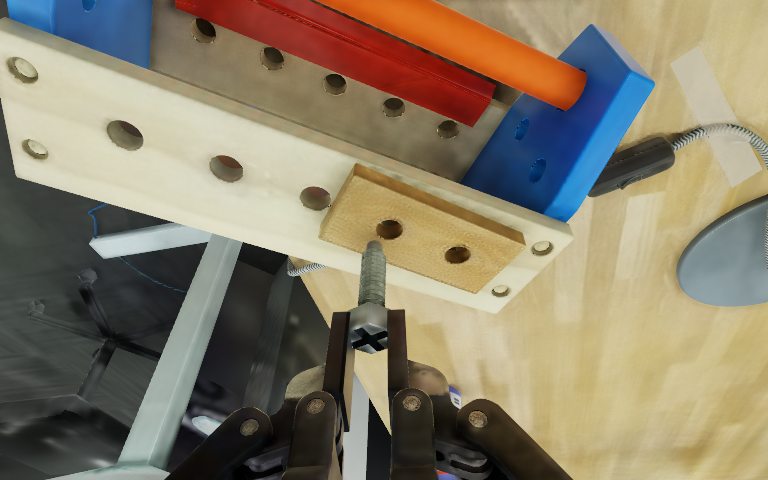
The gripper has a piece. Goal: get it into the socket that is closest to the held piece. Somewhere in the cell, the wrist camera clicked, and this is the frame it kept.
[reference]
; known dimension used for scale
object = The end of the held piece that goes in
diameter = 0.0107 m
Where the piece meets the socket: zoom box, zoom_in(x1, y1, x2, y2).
zoom_in(290, 200, 440, 350)
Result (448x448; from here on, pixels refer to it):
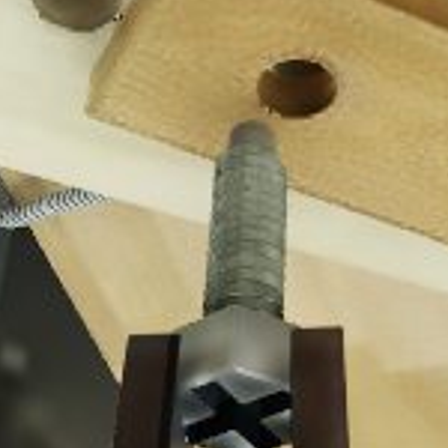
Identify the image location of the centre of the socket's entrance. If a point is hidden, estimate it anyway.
(297, 90)
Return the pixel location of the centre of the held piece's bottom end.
(252, 136)
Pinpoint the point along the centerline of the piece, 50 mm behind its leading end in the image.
(238, 409)
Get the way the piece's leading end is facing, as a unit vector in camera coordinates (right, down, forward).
[0.02, -0.67, 0.74]
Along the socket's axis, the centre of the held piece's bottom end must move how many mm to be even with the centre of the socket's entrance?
4.5 mm
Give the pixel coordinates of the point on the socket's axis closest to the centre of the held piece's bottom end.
(296, 111)
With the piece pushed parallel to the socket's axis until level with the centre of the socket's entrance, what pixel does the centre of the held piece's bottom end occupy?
(253, 116)
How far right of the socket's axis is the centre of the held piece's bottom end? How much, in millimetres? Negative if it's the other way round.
-6.5
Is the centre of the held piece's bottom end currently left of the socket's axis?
yes
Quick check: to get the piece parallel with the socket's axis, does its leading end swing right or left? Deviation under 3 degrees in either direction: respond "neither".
neither
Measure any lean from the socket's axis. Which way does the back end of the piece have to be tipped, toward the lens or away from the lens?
Away from the lens
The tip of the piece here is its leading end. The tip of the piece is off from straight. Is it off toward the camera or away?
away
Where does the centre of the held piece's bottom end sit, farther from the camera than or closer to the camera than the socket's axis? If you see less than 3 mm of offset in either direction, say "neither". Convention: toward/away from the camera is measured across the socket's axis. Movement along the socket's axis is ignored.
farther
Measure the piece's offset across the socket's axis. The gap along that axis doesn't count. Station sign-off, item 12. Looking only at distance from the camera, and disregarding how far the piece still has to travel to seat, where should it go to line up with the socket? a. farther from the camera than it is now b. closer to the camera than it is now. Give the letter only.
b
